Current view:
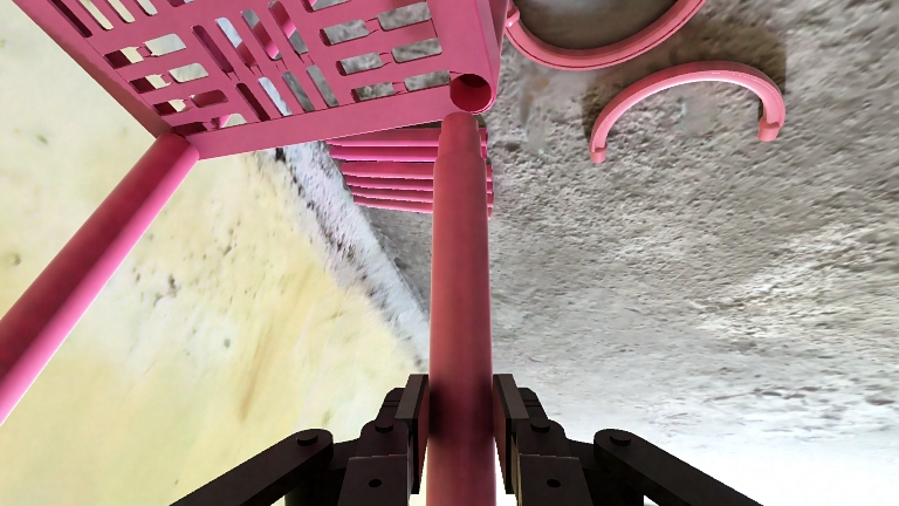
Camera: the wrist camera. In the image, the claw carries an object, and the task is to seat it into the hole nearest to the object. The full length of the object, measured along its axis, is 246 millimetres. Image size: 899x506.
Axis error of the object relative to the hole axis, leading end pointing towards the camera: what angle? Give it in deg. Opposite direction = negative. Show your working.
If it were straight, the object would be seen about 38° from end-on
It's seen about 50° from end-on
Its rear end leans 50 - 38 = 12° away from the camera, so its leading end points towards the camera
So: 12
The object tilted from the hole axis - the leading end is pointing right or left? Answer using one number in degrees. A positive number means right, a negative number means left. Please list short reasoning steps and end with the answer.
Leading end at (459, 124)
50 mm back along its center line: (460, 214)
If it were straight, that would be at (443, 198)
The difference has a component of 19.9 px right
At about 2.29 px/mm, that's 19.9 / 2.29 = 8.7 mm
Its rear end leans asin(8.7 / 50) = 10° that way, so its leading end points left
So: -10
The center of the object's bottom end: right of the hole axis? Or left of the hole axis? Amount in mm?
1.9 mm left
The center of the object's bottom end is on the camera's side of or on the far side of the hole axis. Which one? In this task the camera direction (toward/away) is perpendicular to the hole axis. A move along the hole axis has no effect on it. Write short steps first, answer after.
Leading end at (459, 124), hole at (470, 93)
Gap along the axis ≈ 16.3 mm
Pushed straight in, it lands at (464, 104)
Its miss has a component of 12.4 px away from the camera
Scale that way ≈ 1.73 px/mm
Offset = 12.4 / 1.73 = 7.2 mm
So: Far side
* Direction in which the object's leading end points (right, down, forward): [0.01, -0.93, 0.37]
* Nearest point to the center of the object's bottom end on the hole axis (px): (466, 113)
